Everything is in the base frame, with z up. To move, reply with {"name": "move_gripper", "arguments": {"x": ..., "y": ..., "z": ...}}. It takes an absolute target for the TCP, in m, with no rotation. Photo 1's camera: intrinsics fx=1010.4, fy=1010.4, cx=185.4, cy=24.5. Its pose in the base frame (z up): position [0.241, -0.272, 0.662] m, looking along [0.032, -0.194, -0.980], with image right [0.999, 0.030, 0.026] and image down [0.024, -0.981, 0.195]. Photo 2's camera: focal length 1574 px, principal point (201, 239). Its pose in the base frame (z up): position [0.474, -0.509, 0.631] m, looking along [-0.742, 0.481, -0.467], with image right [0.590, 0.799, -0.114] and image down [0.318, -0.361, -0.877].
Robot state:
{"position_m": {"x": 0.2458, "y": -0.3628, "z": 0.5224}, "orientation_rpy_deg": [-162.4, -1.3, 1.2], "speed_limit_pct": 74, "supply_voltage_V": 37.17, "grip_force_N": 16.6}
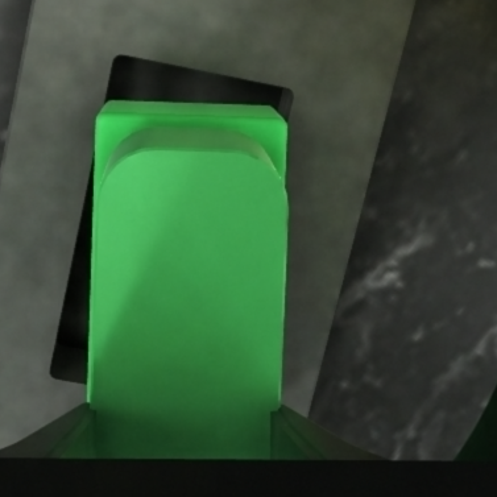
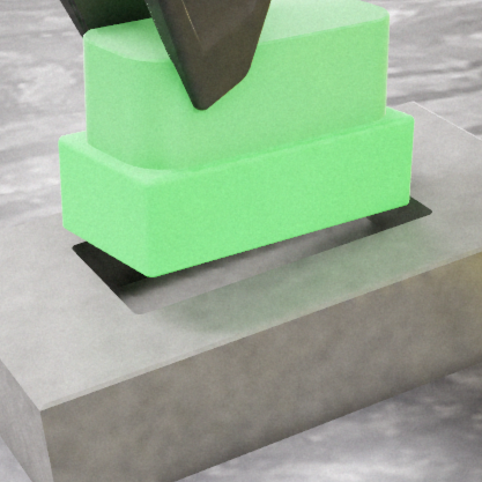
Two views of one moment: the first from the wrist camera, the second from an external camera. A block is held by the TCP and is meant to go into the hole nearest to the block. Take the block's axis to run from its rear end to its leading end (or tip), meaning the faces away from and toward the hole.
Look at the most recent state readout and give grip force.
16.6 N

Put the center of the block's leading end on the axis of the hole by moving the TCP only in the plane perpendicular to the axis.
{"name": "move_gripper", "arguments": {"x": 0.2430, "y": -0.3584, "z": 0.5224}}
